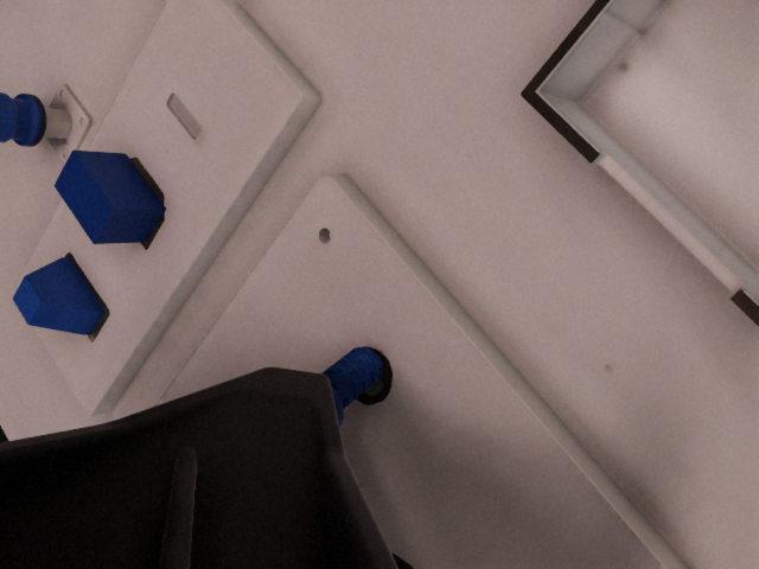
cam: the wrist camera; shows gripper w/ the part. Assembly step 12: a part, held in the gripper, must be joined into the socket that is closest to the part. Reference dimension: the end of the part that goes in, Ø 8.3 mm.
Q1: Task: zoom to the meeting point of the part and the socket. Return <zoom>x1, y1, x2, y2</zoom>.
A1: <zoom>300, 280, 420, 400</zoom>
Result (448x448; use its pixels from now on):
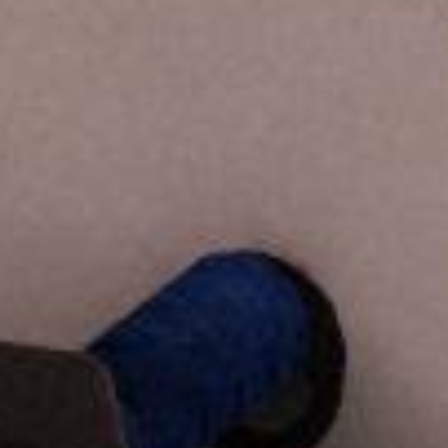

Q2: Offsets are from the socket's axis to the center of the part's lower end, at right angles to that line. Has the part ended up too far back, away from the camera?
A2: No

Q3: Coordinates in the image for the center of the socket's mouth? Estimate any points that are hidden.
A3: [252, 359]

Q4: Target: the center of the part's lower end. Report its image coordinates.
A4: [246, 315]

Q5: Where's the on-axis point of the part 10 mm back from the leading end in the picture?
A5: [157, 388]

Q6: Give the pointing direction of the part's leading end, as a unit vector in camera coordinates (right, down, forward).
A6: [0.47, -0.31, 0.83]

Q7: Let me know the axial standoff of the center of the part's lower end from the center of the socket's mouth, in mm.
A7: 2.3

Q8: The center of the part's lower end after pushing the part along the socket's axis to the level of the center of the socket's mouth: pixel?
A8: [269, 309]

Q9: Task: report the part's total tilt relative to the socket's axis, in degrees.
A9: 15
